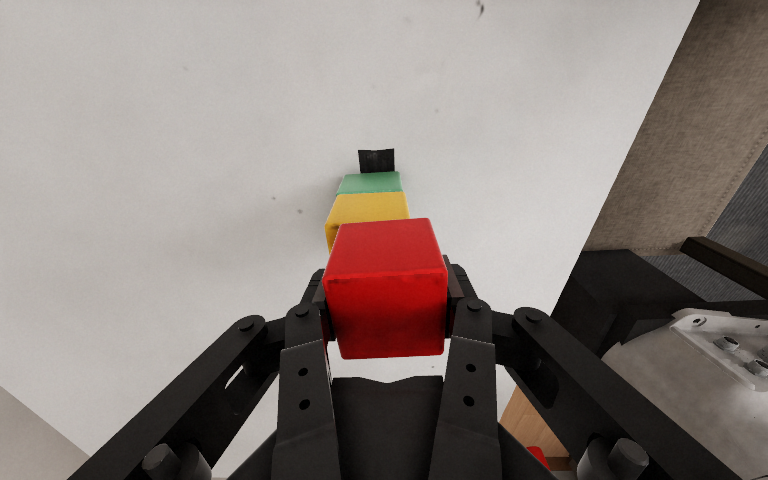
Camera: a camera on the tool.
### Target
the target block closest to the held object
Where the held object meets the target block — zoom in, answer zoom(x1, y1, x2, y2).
zoom(270, 180, 470, 380)
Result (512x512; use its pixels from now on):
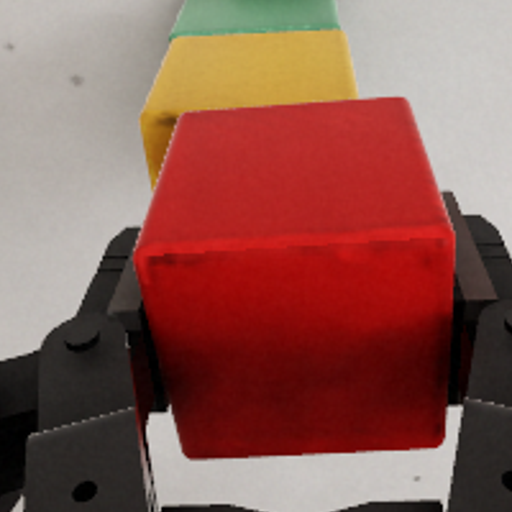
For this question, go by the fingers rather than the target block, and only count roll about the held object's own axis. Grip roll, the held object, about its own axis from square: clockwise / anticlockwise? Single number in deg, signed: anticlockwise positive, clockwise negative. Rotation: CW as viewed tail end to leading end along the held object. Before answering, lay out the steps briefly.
Across its leading end, its midline runs from (196, 204) to (407, 190)
Square in the fingers, that would run from (195, 201) to (407, 193)
So it's rolled about 2° anticlockwise
Answer: 2
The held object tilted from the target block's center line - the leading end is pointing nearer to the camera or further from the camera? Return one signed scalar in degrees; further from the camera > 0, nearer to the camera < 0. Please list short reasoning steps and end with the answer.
If it were straight, the held object would be seen about 34° from end-on
It's seen about 34° from end-on
Its tail end leans 34 - 34 = 0°
Answer: 0
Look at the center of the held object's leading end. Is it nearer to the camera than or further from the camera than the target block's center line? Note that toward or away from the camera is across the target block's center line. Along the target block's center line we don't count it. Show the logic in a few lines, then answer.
Leading end at (301, 197), target block at (257, 205)
Gap along the axis ≈ 2.2 mm
Pushed straight on, it lands at (301, 191)
Its miss has a component of 14.6 px nearer to the camera
Scale that way ≈ 3.72 px/mm
Offset = 14.6 / 3.72 = 3.9 mm
Answer: Nearer
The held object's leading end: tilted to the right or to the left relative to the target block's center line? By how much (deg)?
0°
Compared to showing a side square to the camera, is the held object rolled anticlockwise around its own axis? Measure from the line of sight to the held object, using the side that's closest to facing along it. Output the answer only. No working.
Yes
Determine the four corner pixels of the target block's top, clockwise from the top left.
(136, 117), (361, 107), (360, 280), (168, 288)
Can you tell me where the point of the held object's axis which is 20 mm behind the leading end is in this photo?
(302, 255)
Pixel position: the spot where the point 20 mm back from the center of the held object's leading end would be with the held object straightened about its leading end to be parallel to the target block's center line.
(302, 256)
